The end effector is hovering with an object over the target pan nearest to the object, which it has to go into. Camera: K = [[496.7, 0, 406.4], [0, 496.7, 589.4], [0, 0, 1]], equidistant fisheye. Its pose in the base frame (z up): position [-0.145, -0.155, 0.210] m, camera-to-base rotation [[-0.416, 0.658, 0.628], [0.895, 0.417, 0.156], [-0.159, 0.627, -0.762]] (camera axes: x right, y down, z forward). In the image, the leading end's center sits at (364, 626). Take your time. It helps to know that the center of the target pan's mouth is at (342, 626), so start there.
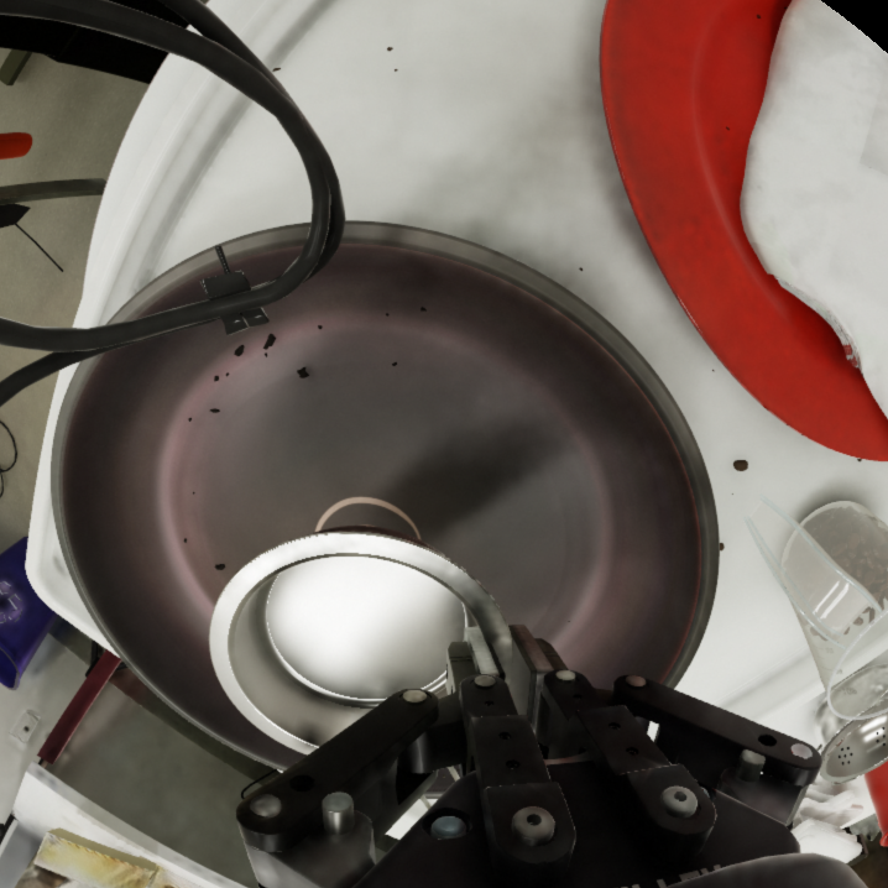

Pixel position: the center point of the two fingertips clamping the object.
(491, 652)
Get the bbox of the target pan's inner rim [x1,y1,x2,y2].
[58, 241, 703, 795]
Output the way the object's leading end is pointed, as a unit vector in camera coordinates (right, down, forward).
[0.03, -0.54, 0.84]
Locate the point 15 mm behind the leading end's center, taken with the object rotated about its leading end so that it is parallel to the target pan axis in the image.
(355, 656)
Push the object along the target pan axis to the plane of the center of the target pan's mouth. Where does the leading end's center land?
(375, 593)
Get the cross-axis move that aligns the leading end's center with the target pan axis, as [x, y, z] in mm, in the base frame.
[25.5, -5.4, 0.0]
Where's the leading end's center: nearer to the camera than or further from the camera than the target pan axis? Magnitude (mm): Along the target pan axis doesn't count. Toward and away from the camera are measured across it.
24.7 mm nearer
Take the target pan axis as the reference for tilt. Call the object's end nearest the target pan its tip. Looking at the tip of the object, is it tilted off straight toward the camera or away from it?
Away
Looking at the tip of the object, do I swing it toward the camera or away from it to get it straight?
Toward
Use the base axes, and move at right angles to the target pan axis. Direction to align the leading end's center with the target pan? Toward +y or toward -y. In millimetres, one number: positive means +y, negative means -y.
-5.4
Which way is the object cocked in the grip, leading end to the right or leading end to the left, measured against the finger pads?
right
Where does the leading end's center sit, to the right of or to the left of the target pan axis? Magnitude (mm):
8.5 mm right
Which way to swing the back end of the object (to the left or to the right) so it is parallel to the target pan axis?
left
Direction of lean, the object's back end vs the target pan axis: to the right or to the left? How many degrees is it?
5 degrees right
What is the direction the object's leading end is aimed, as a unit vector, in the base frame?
[0.16, -0.07, -0.98]
